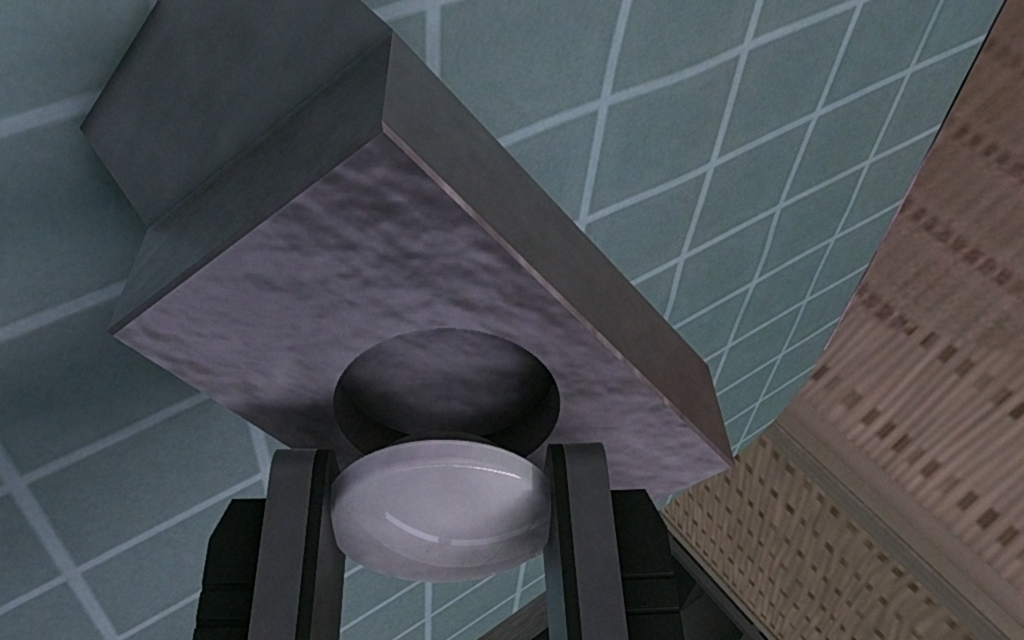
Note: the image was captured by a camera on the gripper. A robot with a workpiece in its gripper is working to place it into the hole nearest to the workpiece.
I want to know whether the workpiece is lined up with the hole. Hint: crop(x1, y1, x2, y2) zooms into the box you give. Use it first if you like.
crop(240, 190, 640, 590)
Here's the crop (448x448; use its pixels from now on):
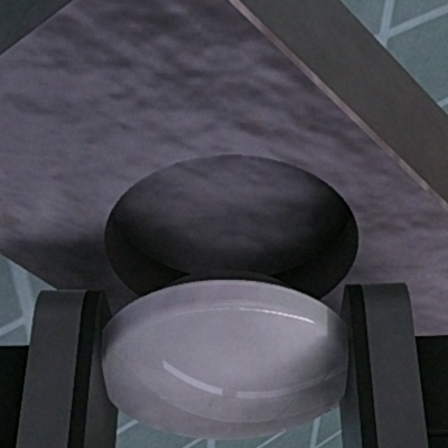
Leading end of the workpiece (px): x=227, y=318
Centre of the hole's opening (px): x=232, y=245
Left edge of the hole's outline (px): x=104, y=244
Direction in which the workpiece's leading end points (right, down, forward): [-0.04, -0.72, 0.69]
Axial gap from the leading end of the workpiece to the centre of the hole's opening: 6.3 mm
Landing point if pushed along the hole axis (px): x=228, y=276
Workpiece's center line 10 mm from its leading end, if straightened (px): x=226, y=390
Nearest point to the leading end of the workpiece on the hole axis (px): x=231, y=287

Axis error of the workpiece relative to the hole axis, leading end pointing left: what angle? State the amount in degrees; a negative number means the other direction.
0

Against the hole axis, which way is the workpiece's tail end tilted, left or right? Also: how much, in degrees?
0°

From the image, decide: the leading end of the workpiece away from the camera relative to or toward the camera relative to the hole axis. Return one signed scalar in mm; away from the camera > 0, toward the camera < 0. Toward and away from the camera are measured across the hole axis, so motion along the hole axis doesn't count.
5.8

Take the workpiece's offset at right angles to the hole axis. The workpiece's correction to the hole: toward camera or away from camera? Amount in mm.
Toward camera, 5.8 mm.

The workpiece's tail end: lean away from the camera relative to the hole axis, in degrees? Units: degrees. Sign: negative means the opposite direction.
3

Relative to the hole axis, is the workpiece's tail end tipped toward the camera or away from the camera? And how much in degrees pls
Away, 3°
